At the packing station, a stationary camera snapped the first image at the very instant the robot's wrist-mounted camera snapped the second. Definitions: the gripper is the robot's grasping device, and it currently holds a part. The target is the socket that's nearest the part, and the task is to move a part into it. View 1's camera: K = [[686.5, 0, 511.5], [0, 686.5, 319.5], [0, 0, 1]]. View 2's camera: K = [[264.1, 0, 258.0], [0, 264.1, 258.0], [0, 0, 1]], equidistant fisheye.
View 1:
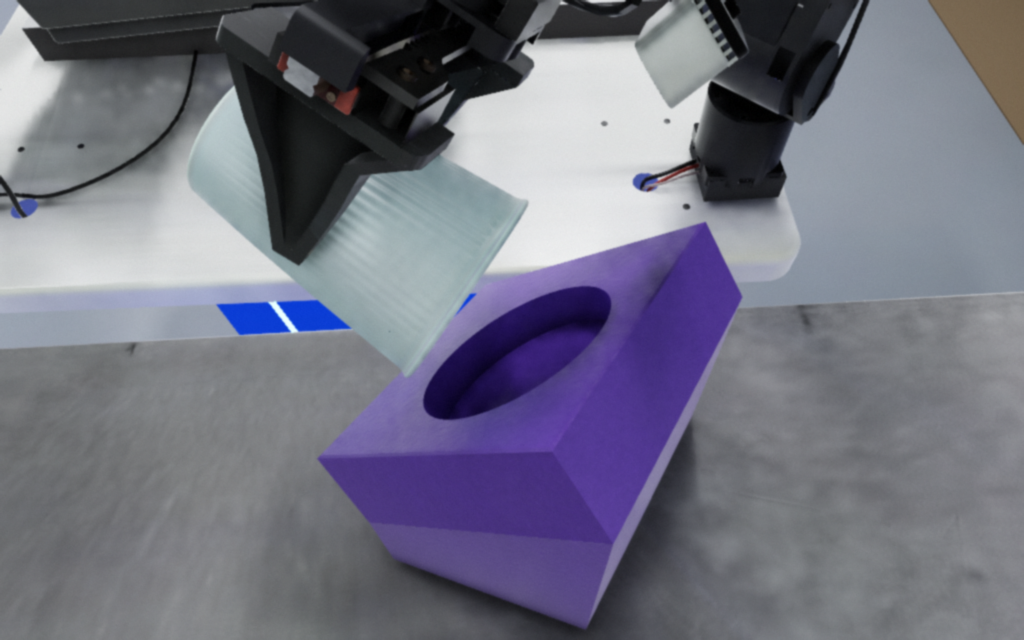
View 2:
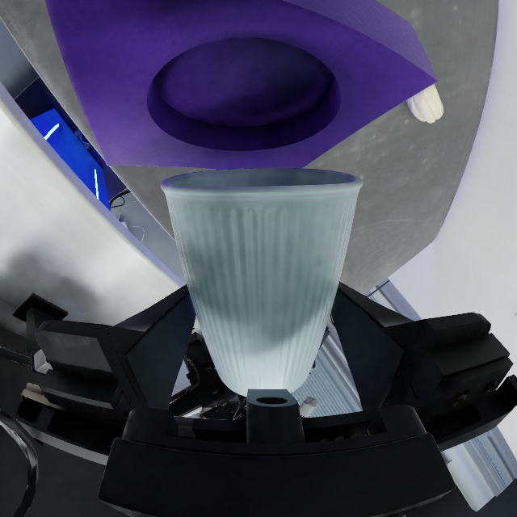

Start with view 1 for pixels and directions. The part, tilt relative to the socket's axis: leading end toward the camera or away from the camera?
toward
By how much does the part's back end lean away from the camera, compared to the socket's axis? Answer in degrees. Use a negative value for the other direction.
13
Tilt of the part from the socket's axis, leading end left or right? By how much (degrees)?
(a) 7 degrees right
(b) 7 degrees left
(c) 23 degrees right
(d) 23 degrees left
c
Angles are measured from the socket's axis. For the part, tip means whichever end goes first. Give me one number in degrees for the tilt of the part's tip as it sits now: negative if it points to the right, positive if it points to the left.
-23°
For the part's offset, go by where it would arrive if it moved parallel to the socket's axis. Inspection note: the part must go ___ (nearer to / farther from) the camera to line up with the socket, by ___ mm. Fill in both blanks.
Farther from, 7 mm
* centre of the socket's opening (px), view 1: (514, 347)
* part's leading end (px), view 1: (469, 290)
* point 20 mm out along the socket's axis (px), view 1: (489, 308)
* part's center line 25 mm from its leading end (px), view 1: (416, 253)
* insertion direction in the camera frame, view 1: [0.51, 0.80, 0.33]
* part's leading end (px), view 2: (260, 172)
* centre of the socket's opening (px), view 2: (242, 109)
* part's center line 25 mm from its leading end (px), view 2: (261, 229)
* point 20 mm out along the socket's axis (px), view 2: (242, 146)
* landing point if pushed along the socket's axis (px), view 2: (258, 108)
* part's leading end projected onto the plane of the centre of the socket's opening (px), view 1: (512, 355)
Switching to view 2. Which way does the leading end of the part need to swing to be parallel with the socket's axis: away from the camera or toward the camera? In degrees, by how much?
26 degrees away
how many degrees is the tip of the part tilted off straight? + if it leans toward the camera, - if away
+26°
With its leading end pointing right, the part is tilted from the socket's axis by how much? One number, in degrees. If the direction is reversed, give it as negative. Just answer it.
-1
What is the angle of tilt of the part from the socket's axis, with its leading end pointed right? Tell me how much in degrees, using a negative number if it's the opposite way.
-1
